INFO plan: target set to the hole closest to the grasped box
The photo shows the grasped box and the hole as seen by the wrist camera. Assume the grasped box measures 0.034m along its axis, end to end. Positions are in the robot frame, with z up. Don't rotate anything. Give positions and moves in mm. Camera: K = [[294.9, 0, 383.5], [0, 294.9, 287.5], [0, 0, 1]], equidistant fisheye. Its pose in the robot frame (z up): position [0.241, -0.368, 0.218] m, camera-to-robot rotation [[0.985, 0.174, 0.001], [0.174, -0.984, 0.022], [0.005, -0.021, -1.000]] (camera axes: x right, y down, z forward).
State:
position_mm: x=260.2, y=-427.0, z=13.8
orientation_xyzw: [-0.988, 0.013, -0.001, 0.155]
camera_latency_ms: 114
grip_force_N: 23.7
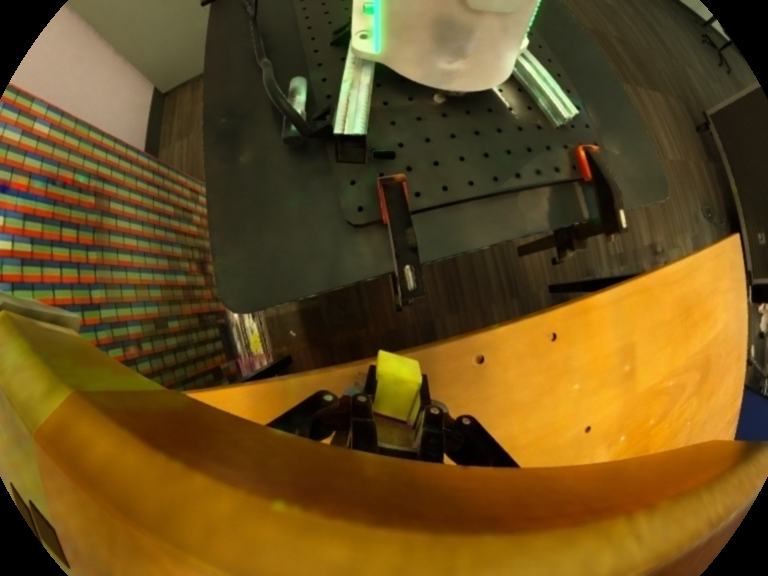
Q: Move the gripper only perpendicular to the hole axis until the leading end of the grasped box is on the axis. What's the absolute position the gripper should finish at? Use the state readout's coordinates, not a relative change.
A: x=264.2, y=-426.0, z=10.8
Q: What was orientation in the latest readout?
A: [-0.988, 0.013, -0.001, 0.155]
